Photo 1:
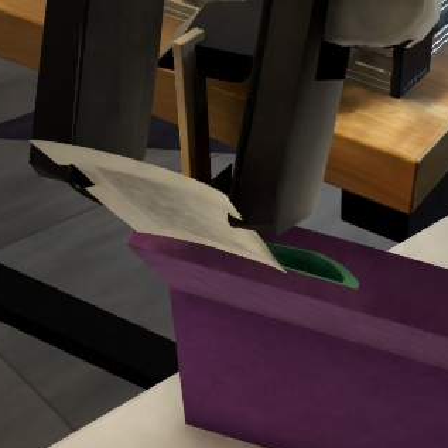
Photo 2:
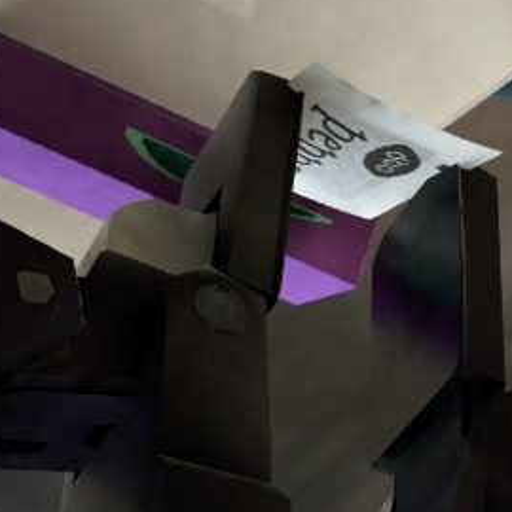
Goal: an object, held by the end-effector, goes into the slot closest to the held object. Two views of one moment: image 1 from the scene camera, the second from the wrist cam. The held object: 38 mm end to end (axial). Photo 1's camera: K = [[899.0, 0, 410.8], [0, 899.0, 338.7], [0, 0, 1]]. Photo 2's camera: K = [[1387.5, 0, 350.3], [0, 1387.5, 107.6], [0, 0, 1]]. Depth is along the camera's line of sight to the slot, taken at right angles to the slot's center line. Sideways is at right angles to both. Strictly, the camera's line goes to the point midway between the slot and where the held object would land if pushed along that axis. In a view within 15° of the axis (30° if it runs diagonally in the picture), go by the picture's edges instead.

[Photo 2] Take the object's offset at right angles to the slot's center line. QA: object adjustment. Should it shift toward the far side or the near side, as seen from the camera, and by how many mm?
Near side, 8 mm
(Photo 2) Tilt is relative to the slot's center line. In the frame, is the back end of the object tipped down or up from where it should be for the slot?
up
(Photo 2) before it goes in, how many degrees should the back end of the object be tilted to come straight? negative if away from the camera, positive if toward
+2.6°
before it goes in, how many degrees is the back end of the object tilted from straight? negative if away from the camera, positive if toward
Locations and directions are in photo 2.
-2.6°
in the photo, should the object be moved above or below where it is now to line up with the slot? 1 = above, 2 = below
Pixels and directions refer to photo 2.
1
